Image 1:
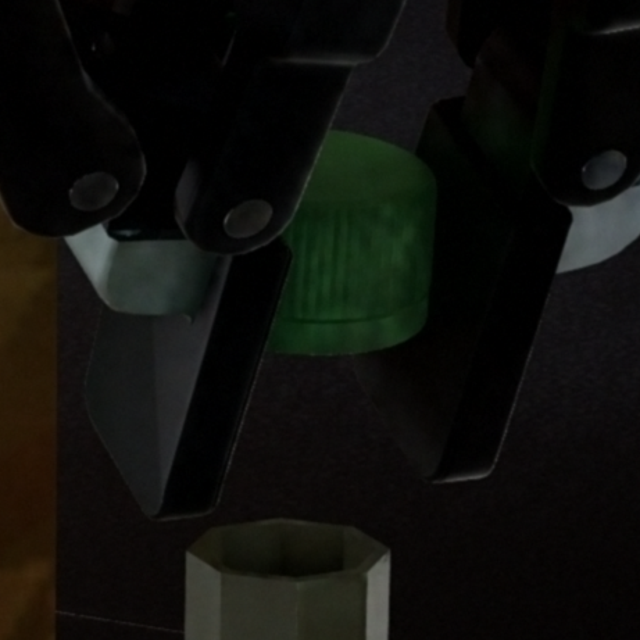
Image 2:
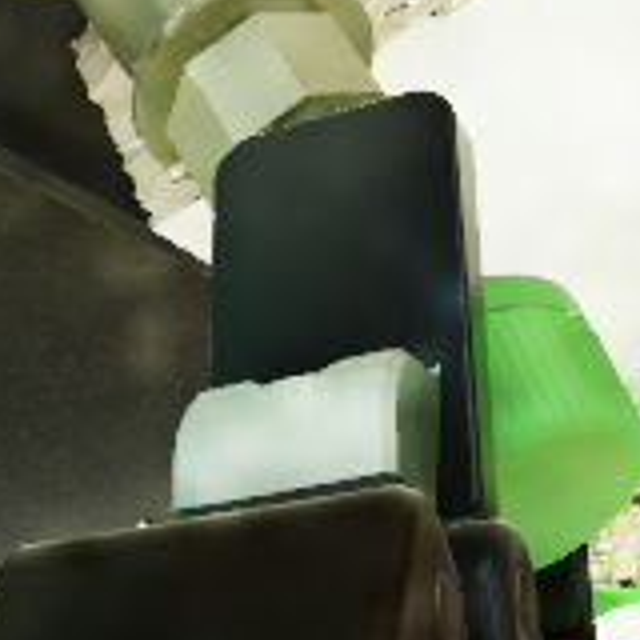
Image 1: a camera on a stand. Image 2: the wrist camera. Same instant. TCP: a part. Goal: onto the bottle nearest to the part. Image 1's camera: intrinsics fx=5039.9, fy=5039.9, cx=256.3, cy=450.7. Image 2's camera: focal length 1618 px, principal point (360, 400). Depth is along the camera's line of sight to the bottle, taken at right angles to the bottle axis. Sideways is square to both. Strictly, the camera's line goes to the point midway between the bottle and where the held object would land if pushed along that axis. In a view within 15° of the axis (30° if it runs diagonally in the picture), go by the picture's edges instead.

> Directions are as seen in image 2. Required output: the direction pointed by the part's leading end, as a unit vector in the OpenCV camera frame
[-0.35, -0.78, 0.51]
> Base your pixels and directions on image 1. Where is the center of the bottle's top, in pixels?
(288, 549)
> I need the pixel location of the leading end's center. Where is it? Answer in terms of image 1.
(300, 309)
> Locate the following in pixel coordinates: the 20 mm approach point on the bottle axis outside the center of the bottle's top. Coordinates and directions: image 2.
(409, 322)
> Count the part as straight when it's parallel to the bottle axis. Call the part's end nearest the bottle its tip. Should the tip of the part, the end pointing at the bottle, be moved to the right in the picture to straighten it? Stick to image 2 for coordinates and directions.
No
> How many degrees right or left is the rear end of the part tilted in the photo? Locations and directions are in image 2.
6° left.
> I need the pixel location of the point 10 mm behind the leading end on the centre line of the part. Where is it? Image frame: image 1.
(306, 217)
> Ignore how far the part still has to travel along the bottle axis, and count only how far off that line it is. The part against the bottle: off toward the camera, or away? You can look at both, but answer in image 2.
away
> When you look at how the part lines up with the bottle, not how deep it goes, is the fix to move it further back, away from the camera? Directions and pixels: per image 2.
No
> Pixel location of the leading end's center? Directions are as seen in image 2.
(445, 371)
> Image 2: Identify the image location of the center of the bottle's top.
(315, 174)
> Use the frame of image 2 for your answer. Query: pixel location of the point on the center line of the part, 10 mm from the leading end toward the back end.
(489, 463)
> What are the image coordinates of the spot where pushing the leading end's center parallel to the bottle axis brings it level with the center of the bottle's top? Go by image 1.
(295, 547)
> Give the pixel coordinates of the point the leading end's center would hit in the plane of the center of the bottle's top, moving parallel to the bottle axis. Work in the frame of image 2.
(321, 178)
